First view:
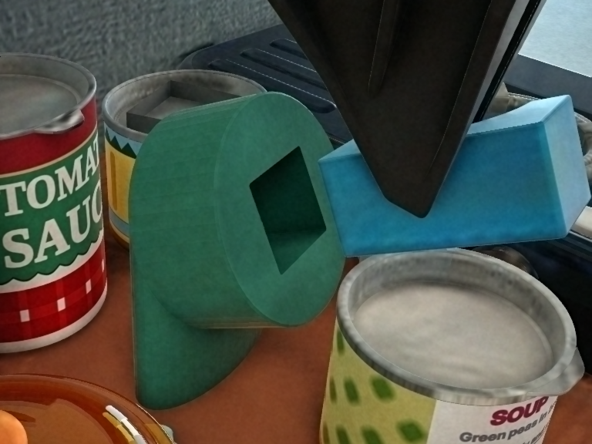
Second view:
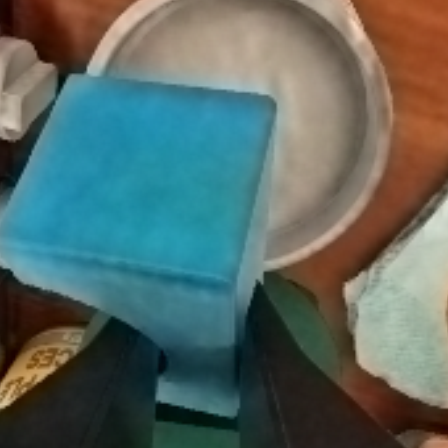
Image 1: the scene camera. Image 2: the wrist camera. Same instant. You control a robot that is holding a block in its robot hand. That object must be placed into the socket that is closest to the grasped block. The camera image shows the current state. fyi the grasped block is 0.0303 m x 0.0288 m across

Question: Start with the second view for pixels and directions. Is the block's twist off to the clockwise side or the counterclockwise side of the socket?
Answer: clockwise
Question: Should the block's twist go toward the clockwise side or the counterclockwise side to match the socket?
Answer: counterclockwise
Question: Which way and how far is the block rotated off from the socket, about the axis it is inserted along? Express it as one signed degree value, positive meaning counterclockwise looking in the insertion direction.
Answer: -5°
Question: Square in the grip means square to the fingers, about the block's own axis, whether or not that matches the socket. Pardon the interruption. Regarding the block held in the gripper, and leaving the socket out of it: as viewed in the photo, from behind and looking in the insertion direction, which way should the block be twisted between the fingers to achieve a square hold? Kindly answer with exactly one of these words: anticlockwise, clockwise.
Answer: anticlockwise
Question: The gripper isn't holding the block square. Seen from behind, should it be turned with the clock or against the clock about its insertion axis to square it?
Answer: It should be turned against the clock.
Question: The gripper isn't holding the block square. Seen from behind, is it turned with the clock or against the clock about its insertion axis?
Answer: It's turned with the clock.
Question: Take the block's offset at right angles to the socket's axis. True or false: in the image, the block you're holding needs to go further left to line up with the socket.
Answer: False
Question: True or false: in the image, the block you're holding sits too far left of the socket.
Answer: True
